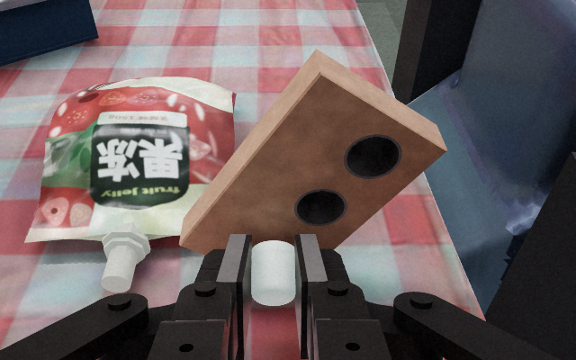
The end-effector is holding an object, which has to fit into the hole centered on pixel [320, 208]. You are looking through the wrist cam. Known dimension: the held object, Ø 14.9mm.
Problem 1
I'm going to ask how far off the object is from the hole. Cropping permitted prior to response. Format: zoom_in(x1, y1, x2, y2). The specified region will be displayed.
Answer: zoom_in(180, 120, 410, 350)
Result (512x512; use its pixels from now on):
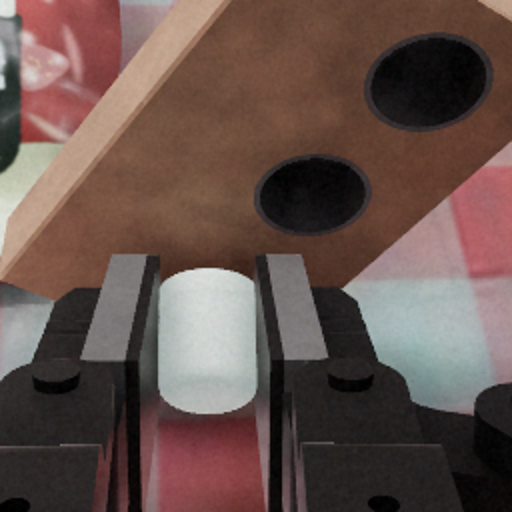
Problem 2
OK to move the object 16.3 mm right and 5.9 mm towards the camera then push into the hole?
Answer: Not yet. Swing the object's back end 2 degrees right and 10 degrees towards the camera, pivoting on its leading end. Then make that move, and push it straight in.
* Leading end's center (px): (209, 293)
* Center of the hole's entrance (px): (312, 196)
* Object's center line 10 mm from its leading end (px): (208, 356)
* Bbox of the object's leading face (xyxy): [158, 267, 260, 317]
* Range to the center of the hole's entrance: 16.4 cm
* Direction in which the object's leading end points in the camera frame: [-0.01, -0.79, 0.61]
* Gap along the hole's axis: 12.5 mm
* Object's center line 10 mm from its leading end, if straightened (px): (209, 349)
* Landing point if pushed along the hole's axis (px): (208, 229)
